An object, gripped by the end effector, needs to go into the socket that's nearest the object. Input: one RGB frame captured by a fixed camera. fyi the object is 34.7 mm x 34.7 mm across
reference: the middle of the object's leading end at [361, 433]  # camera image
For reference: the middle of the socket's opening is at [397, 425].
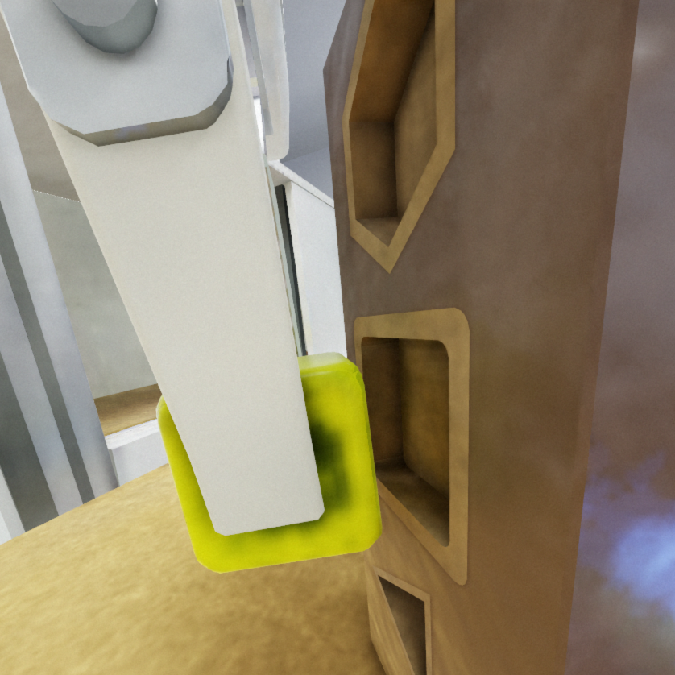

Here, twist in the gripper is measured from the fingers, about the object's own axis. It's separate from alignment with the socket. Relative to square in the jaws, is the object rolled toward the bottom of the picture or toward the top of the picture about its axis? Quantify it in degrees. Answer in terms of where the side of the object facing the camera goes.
Up, 2 deg
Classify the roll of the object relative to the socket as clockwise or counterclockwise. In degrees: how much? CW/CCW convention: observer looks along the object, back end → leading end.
Counterclockwise, 1 deg
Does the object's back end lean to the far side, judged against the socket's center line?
Yes
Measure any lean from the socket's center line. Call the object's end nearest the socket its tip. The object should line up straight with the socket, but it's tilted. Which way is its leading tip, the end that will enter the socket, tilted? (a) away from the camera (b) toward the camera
b
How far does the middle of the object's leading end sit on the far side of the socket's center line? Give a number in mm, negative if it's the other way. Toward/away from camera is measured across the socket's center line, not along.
+0.3
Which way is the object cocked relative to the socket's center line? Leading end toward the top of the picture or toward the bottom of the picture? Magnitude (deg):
Down, 2 deg
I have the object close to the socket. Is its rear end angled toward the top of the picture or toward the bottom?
Top
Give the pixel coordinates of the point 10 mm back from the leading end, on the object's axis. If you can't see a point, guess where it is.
[315, 440]
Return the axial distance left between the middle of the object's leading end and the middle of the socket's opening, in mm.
8.5 mm
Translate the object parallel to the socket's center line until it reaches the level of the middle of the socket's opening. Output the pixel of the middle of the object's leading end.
[396, 427]
